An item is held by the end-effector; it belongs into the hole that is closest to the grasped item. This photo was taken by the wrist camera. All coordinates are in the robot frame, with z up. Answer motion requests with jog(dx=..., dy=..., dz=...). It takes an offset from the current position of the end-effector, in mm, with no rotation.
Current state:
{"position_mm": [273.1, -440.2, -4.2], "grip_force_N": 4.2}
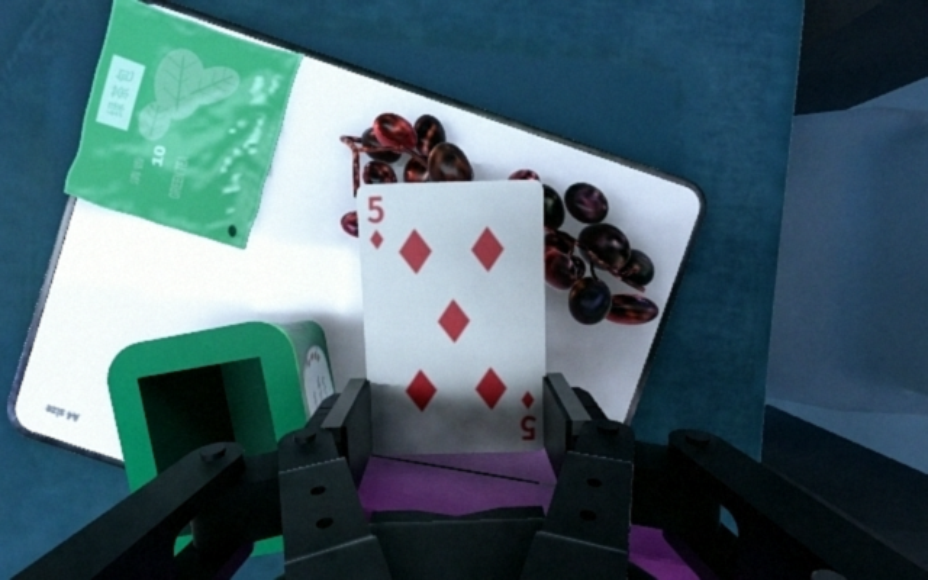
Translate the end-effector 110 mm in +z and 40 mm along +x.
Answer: jog(dx=40.0, dy=0.0, dz=110.0)
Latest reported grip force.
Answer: 4.2 N
